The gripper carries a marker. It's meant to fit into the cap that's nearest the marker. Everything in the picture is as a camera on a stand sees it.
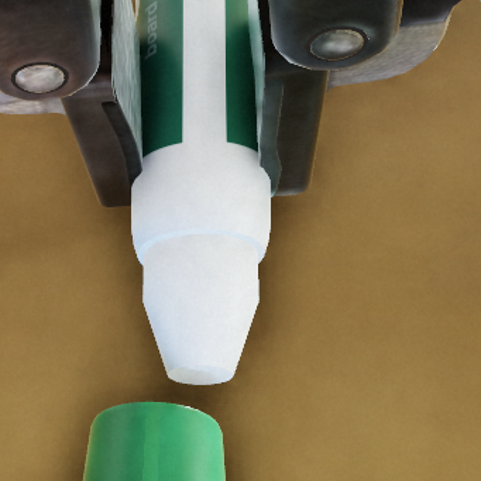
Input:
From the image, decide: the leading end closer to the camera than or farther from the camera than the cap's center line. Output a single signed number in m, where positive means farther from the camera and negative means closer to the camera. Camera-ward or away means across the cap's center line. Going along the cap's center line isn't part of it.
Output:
-0.0030
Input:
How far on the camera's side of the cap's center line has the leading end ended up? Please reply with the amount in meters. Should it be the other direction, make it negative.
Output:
0.0030
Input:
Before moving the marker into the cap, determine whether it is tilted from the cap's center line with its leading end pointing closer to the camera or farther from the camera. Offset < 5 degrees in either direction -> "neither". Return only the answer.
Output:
Farther
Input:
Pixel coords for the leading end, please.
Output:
(200, 375)
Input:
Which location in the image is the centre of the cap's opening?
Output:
(155, 428)
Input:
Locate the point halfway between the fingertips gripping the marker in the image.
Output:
(200, 138)
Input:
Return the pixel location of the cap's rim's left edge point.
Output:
(97, 425)
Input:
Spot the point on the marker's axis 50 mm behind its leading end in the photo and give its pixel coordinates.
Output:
(199, 37)
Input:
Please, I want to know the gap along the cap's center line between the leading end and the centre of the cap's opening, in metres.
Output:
0.0063 m
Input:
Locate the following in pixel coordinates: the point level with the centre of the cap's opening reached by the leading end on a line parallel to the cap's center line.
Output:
(199, 420)
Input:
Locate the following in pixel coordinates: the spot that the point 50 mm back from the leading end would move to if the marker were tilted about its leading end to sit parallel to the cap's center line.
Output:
(206, 71)
